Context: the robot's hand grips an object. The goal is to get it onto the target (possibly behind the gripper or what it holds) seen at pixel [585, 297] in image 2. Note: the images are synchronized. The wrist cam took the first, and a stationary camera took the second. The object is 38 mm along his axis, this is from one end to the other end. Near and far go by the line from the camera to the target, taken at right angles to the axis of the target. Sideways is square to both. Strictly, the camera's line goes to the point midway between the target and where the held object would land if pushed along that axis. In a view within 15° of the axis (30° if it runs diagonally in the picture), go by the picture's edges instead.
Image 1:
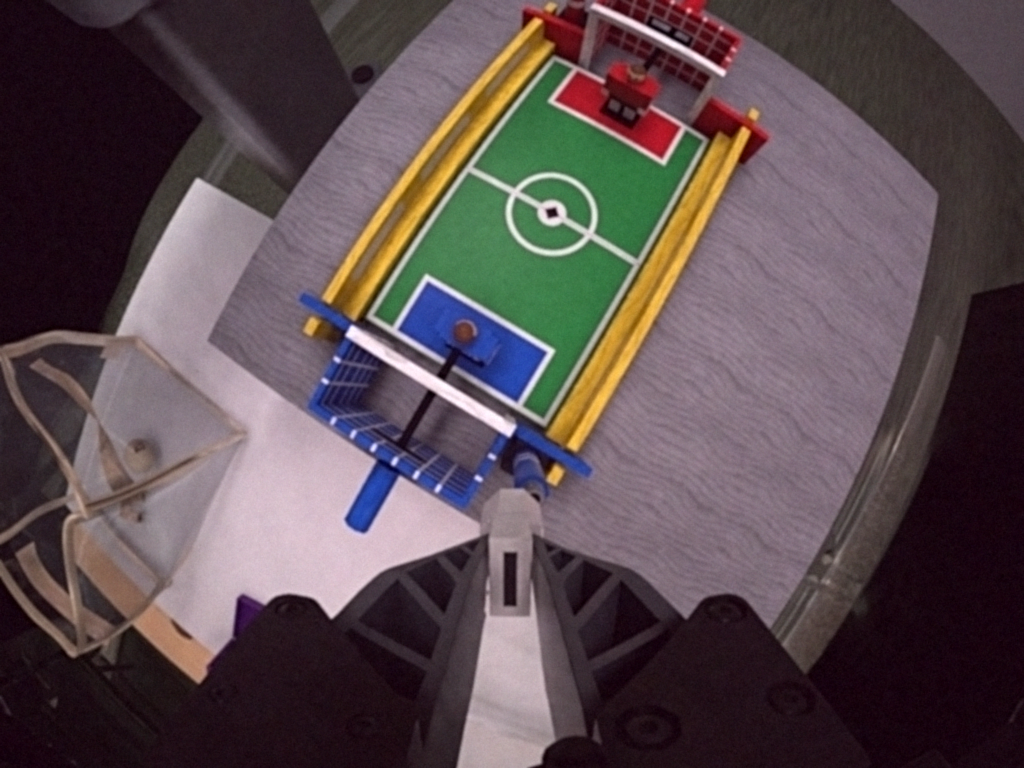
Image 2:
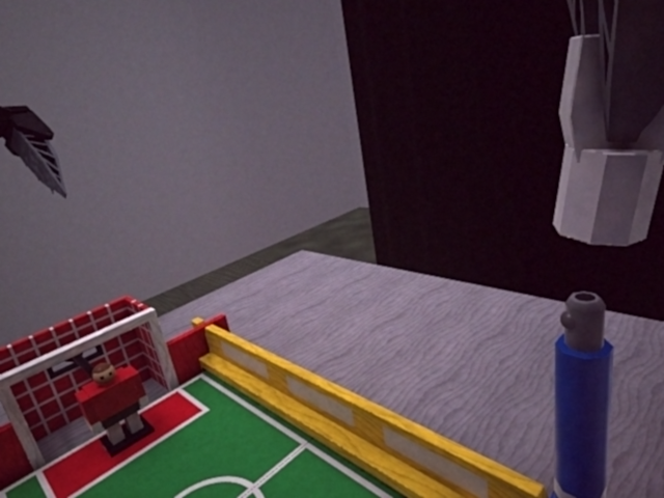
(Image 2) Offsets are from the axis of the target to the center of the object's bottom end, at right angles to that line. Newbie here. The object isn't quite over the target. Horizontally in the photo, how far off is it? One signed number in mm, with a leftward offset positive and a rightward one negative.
-1.9 mm
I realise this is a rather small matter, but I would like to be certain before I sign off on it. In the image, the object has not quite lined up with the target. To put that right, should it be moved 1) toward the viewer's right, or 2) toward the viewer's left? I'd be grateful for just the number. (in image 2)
2
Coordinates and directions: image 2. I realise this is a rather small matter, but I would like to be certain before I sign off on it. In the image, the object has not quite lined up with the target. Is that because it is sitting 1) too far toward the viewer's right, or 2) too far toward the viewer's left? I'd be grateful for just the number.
1
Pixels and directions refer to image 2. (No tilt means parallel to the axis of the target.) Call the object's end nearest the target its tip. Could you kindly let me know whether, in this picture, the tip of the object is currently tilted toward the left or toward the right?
The tip is tilted toward the left.
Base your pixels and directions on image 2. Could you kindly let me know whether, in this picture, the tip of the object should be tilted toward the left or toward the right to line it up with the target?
The tip should be tilted toward the right.
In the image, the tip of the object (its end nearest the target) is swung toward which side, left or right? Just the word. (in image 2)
left
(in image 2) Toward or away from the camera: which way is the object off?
Toward the camera
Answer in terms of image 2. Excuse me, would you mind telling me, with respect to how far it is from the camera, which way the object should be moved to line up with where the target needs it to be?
Farther from the camera
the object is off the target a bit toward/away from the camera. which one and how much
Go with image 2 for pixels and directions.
toward, 7.1 mm
